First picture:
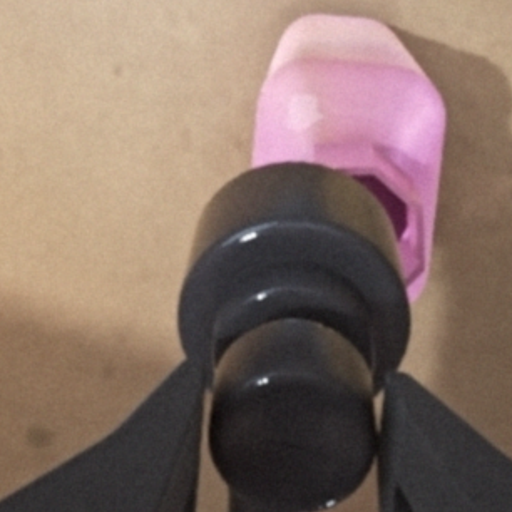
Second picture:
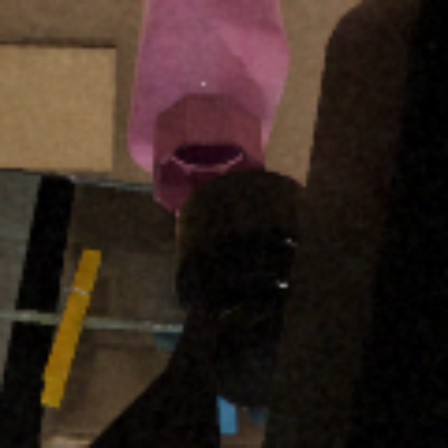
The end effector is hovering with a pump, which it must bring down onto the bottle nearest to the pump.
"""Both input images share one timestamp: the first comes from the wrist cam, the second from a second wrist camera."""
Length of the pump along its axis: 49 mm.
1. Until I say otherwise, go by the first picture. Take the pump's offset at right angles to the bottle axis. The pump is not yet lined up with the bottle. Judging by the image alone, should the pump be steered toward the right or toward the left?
Toward the right
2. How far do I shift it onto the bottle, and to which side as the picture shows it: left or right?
10 mm to the right
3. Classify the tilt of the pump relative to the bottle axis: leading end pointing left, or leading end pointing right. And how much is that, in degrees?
0.5 degrees left
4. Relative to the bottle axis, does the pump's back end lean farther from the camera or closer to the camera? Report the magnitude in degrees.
7.4 degrees farther
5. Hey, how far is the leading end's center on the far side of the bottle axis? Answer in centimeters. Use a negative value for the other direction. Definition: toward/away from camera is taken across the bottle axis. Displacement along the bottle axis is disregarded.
-0.2
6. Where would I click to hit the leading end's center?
(293, 257)
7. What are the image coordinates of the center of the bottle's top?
(348, 241)
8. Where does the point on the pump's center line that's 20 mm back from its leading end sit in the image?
(293, 320)
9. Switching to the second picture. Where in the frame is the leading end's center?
(249, 229)
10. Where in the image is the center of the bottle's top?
(208, 183)
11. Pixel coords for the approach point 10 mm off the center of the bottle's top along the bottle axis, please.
(209, 210)
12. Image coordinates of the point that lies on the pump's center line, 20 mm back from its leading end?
(254, 283)
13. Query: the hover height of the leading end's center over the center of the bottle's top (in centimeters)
1.4
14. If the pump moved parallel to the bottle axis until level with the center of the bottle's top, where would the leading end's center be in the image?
(246, 190)
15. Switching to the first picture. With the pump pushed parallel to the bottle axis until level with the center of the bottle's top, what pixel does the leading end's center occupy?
(295, 231)
